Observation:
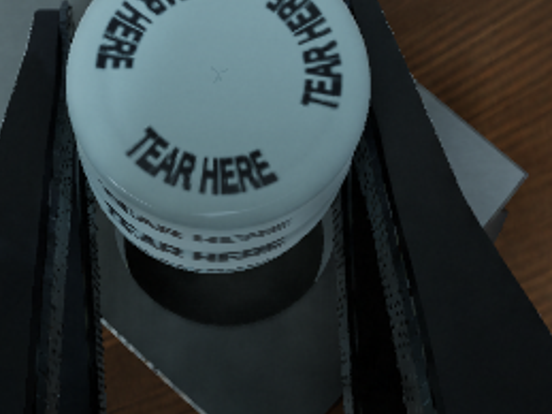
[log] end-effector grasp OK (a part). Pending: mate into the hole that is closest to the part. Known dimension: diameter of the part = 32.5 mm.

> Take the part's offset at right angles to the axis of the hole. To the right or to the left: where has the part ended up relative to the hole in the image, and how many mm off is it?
To the left, 1.9 mm
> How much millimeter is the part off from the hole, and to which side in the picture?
1.9 mm to the left
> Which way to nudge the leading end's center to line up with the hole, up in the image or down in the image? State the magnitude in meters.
0.0029 m down
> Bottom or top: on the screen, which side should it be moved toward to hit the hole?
bottom
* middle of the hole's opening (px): [225, 215]
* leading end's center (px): [214, 152]
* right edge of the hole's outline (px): [337, 214]
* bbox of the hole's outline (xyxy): [114, 108, 337, 326]
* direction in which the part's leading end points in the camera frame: [-0.02, 0.39, 0.92]
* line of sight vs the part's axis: 14°
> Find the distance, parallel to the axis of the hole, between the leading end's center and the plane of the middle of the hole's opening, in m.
Unclear from nearly end-on: roughly 0.0160 to 0.0330 m. A look from the side would settle it.
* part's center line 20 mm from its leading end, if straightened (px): [215, 105]
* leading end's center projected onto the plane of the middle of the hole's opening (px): [213, 196]
